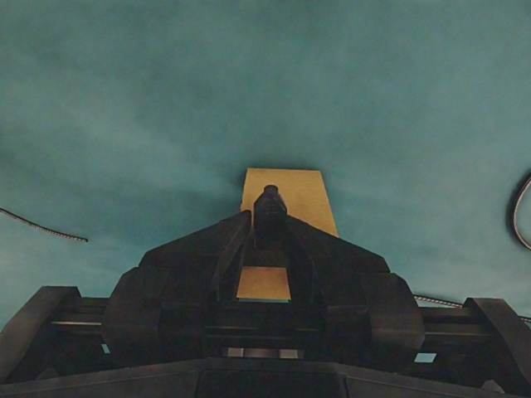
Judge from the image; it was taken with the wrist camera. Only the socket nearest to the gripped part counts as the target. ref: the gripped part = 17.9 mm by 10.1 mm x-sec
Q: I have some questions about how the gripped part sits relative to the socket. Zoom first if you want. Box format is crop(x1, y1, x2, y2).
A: crop(230, 170, 330, 270)
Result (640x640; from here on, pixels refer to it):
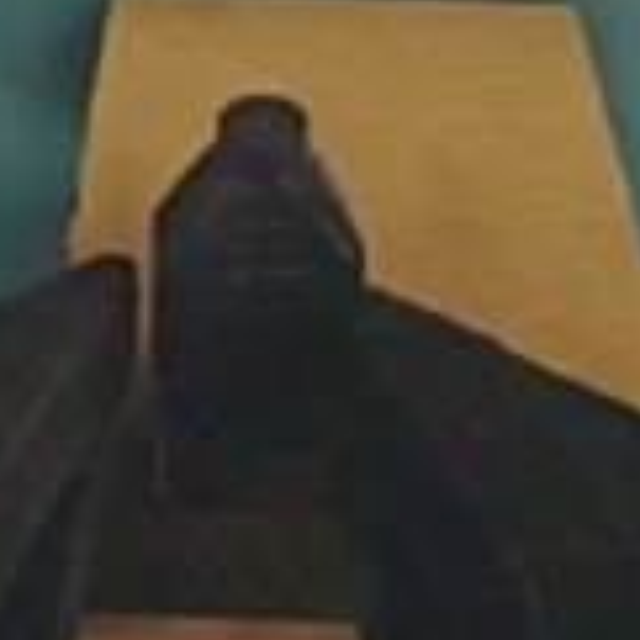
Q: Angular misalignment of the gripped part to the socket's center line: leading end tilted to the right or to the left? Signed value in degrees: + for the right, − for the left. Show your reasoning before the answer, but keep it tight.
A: Leading end at (249, 424)
30 mm back along its center line: (261, 169)
If it were straight, that would be at (263, 162)
The difference has a component of 1.2 px to the left
At about 11.84 px/mm, that's 1.2 / 11.84 = 0.1 mm
Its rear end leans asin(0.1 / 30) = 0° that way
=> 0
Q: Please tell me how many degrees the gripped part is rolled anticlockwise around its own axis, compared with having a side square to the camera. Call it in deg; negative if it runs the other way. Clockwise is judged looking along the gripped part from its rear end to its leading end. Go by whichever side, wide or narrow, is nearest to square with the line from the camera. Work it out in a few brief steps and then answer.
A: Across its leading end, its midline runs from (157, 432) to (340, 415)
Square to the camera, that would run from (156, 419) to (342, 428)
So it's rolled about 11° anticlockwise
=> 11
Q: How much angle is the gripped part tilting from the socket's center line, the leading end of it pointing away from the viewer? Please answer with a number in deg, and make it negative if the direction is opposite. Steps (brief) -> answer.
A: If it were straight, the gripped part would be seen about 47° from end-on
It's seen about 45° from end-on
Its rear end leans 47 - 45 = 2° toward the viewer, so its leading end points away from the viewer
=> 2
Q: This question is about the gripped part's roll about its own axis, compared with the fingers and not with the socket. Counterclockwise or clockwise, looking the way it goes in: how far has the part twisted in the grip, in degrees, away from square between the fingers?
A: counterclockwise, 10 degrees
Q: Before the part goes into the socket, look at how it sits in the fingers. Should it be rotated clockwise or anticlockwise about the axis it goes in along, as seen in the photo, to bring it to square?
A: It should be rotated clockwise.
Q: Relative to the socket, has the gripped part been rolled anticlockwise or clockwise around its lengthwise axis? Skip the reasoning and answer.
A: Anticlockwise
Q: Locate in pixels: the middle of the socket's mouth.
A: (280, 455)
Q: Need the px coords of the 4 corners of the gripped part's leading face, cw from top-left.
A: (150, 395), (329, 379), (351, 453), (163, 471)
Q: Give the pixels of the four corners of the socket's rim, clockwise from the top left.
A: (162, 395), (399, 405), (408, 520), (153, 510)
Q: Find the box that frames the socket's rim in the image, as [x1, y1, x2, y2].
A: [153, 395, 408, 520]
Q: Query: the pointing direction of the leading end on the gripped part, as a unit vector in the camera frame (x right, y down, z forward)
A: [-0.03, 0.80, 0.60]
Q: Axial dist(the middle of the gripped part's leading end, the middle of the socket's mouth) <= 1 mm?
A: No
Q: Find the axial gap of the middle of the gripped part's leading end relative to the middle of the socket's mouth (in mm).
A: 3.6 mm
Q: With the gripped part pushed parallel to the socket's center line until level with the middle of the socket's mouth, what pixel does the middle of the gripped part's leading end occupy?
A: (247, 452)
